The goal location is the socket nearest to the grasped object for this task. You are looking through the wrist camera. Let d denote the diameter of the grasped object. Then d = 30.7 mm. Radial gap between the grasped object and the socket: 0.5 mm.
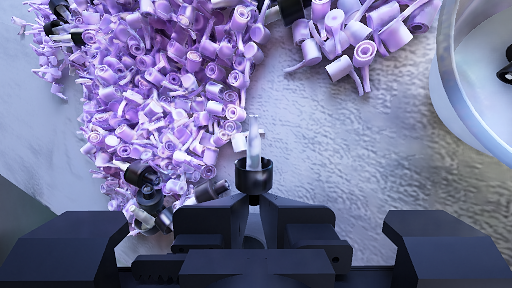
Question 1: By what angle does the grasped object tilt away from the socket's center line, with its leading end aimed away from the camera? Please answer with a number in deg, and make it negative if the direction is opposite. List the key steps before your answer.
If it were straight, the grasped object would be seen about 70° from end-on
It's seen about 56° from end-on
Its back end leans 70 - 56 = 14° nearer to the camera, so its leading end points further from the camera
Answer: 14
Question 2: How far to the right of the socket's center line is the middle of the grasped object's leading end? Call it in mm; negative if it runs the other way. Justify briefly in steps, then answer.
Leading end at (254,201), socket at (244,246)
Gap along the axis ≈ 30.0 mm
Pushed straight in, it lands at (250,235)
Its miss has a component of 4.4 px to the right
Scale that way ≈ 1.24 px/mm
Offset = 4.4 / 1.24 = 3.5 mm
Answer: 3.5
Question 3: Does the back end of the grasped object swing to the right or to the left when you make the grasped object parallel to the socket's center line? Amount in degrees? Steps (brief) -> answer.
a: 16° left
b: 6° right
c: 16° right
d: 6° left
Leading end at (254,201)
50 mm back along its center line: (253,144)
If it were straight, that would be at (260,142)
The difference has a component of 6.4 px to the left
At about 1.25 px/mm, that's 6.4 / 1.25 = 5.1 mm
Its back end leans asin(5.1 / 50) = 6° that way, so its leading end points to the right
Answer: b
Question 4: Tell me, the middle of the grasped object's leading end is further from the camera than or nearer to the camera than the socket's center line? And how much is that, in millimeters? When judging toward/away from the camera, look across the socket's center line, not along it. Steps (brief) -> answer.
Leading end at (254,201), socket at (244,246)
Gap along the axis ≈ 30.0 mm
Pushed straight in, it lands at (250,235)
Its miss has a component of 11.7 px further from the camera
Scale that way ≈ 0.71 px/mm
Offset = 11.7 / 0.71 = 16.5 mm
Answer: Further, 16.5 mm
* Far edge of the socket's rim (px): (245,235)
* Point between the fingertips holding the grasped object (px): (255,194)
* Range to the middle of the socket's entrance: 16.4 cm
